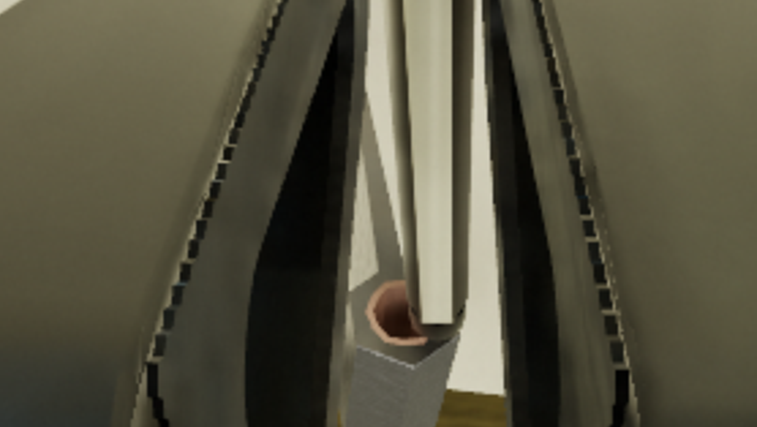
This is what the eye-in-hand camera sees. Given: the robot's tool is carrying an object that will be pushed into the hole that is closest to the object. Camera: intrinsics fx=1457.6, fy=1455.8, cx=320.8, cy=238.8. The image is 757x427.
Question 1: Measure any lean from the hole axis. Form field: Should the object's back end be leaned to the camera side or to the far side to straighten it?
The back end should be leaned 7° to the far side.
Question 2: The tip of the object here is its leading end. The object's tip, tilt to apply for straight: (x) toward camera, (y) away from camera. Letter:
x
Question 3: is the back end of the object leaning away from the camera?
no
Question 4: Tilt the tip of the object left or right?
Left
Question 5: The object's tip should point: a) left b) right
a
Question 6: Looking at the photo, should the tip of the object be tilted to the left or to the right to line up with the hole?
To the left.
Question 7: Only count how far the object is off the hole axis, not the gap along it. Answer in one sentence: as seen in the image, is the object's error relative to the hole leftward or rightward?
Its error is rightward.
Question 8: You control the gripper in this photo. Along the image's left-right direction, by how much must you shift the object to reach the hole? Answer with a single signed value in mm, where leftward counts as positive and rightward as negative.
+4.6 mm
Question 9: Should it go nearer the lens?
No
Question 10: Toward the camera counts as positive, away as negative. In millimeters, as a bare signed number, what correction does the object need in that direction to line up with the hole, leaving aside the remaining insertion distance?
-0.7
